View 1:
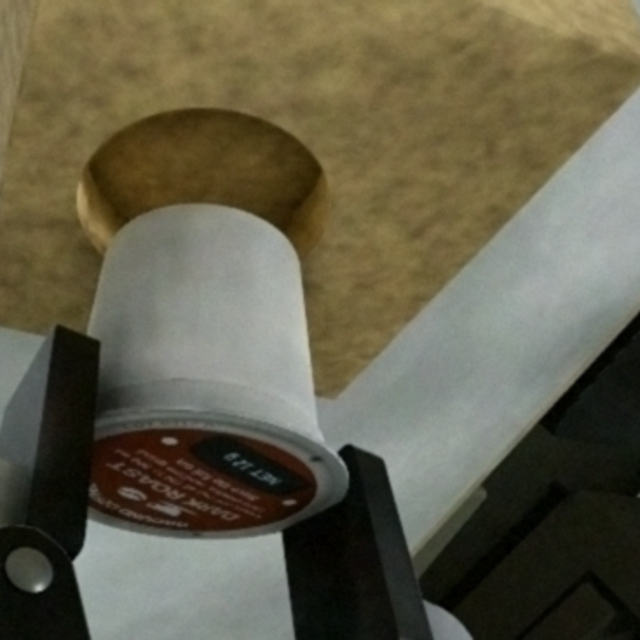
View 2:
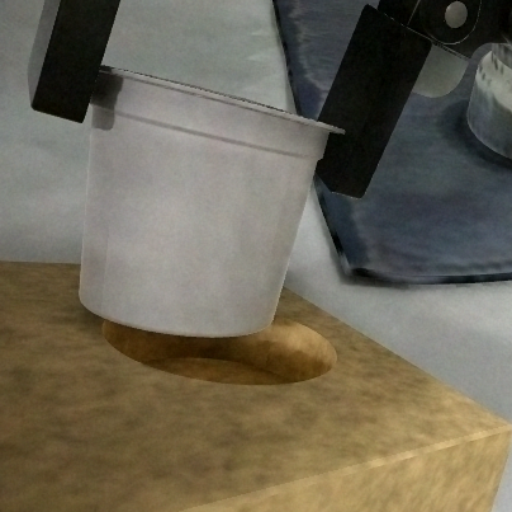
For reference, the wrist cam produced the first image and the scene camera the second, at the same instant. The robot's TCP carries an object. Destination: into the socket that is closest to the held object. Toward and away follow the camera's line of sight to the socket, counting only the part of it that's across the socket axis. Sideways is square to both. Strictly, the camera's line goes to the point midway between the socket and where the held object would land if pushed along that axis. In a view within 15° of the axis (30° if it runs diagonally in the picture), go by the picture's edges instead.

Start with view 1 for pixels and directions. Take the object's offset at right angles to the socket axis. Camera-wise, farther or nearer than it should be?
Farther

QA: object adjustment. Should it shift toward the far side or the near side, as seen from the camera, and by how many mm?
Near side, 13.1 mm

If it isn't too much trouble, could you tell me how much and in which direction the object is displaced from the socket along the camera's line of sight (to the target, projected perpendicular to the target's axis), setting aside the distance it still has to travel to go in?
13.1 mm away from the camera

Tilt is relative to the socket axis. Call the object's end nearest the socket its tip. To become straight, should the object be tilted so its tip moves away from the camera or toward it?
It should be tilted so its tip moves away from the camera.

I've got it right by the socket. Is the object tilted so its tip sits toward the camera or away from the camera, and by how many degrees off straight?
Tip toward the camera, 2.3°

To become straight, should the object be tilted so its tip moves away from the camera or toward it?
It should be tilted so its tip moves away from the camera.
